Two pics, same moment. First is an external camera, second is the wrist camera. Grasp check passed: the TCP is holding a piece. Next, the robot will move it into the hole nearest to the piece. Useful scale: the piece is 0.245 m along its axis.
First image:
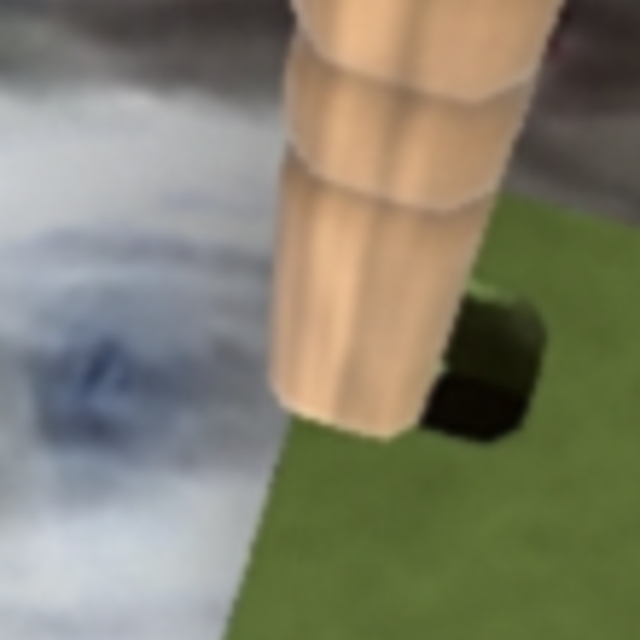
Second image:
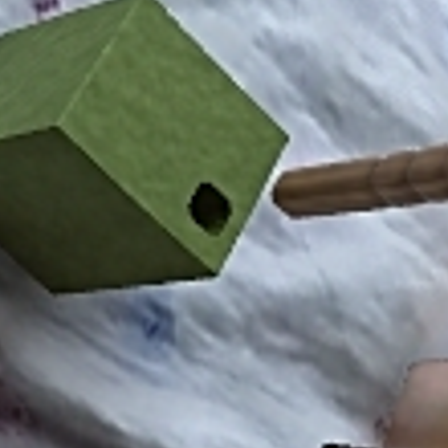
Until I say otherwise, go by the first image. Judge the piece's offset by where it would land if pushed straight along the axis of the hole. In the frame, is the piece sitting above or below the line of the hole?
Below

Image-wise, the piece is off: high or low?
Low

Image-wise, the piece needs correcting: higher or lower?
Higher

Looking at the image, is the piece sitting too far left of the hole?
Yes

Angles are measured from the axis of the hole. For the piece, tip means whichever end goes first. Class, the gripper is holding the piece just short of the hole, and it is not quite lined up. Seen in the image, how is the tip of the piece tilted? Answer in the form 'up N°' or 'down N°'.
down 6°

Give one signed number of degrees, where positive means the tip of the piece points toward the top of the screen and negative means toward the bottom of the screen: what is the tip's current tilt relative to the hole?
-6

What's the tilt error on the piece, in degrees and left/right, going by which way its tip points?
7° left
